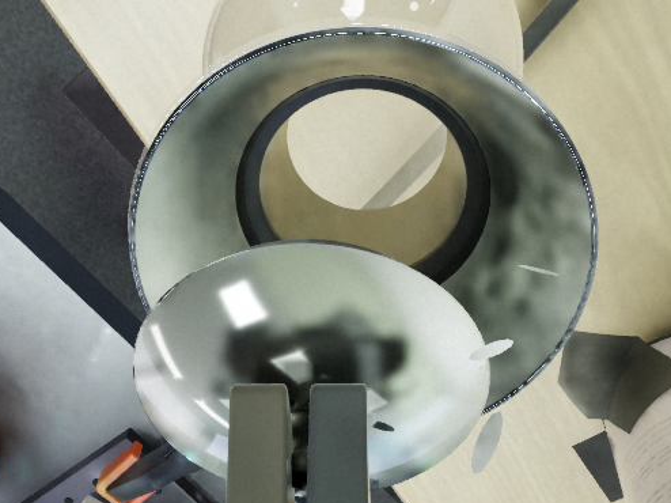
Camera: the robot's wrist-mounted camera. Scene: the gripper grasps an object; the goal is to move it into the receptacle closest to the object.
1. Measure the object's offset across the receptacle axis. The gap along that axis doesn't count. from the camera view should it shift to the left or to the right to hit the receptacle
to the right
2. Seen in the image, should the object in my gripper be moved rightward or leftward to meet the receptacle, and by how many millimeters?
Rightward, 5.4 mm
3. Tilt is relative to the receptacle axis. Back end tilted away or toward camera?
away
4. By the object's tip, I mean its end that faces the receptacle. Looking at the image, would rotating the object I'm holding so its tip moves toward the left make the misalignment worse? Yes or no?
Yes
